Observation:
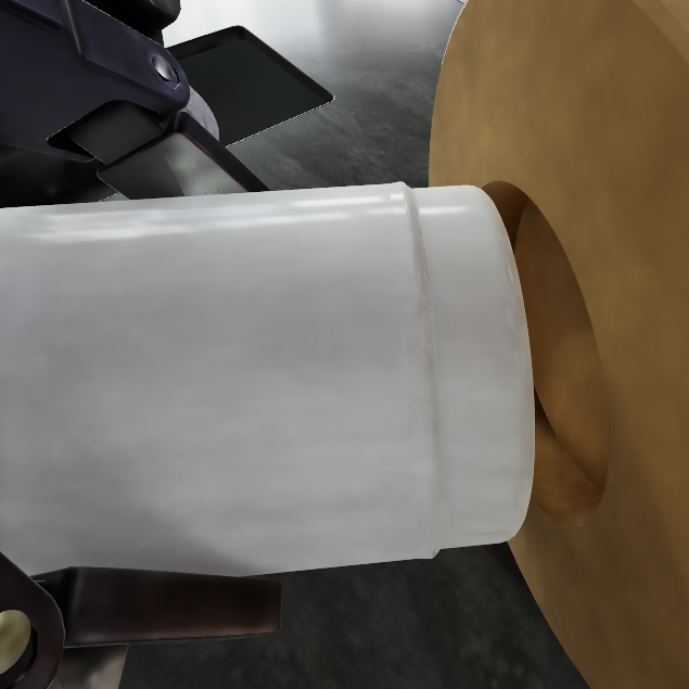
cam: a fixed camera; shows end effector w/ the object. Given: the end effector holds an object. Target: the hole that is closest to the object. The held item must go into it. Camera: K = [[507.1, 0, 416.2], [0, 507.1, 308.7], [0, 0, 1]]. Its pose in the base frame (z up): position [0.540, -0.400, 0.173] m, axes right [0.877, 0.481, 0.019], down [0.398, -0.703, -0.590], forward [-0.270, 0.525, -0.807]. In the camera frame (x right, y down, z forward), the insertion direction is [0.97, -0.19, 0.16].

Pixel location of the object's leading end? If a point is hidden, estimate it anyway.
(489, 356)
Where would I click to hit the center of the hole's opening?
(514, 350)
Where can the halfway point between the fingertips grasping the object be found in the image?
(278, 402)
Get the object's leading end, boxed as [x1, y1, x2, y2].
[463, 188, 539, 537]
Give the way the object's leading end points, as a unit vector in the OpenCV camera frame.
[1.00, -0.08, 0.05]
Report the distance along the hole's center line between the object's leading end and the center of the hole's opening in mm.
7 mm
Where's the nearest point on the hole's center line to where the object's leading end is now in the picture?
(484, 357)
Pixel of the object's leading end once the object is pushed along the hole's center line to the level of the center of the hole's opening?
(520, 350)
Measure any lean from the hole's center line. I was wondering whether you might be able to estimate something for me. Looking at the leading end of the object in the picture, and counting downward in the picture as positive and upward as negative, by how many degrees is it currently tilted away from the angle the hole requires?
+7°
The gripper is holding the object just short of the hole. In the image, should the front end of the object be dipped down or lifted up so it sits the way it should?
up
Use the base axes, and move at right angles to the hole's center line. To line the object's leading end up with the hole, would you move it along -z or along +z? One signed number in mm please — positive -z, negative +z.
3
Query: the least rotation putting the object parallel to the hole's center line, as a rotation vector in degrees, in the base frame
[-1, 1, 9]
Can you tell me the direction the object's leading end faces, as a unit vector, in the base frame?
[0.83, 0.56, 0.02]
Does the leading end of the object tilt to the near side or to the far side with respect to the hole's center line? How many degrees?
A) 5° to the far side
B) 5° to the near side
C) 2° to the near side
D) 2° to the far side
B
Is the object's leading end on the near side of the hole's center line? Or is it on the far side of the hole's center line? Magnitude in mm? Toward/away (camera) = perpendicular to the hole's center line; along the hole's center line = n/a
4 mm to the near side
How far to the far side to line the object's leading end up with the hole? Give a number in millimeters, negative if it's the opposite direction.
4
